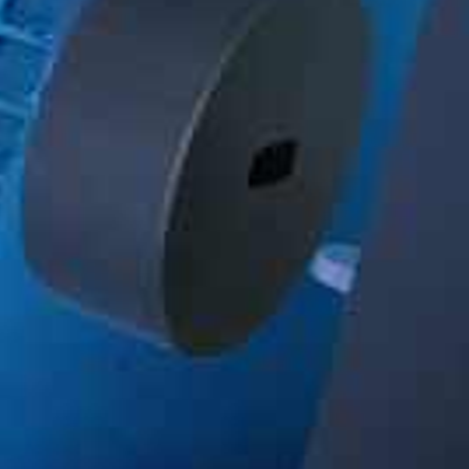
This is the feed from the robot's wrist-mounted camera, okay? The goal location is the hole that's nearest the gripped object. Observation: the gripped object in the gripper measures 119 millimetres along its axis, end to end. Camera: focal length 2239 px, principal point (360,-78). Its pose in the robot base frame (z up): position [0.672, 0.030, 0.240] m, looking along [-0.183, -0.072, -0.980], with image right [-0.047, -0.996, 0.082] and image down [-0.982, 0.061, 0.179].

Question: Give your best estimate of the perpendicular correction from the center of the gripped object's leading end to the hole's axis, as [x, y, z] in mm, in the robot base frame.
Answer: [1.8, -5.5, -8.2]
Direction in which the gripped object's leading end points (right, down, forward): [-0.89, -0.28, 0.37]
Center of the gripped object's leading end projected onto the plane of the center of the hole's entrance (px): (214,215)

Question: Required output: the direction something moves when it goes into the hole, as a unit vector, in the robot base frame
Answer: [0.25, 0.83, -0.50]

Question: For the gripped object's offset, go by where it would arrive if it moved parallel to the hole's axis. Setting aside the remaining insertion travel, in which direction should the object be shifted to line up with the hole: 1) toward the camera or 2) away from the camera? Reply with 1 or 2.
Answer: 2

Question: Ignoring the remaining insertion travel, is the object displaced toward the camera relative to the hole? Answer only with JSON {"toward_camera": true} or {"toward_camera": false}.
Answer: {"toward_camera": true}
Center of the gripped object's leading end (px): (320,257)
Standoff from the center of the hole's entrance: 10.6 mm

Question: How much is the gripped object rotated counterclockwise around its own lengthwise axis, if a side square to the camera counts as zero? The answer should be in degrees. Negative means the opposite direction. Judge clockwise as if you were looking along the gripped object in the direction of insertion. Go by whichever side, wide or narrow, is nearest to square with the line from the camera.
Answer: +18

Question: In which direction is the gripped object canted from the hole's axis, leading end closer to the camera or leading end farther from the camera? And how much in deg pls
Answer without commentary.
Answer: Closer, 1°

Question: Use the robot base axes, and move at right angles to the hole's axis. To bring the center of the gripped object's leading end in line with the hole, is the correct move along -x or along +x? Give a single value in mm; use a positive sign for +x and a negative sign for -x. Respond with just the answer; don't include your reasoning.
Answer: +1.8
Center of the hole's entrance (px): (273,163)
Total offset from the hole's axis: 10.0 mm
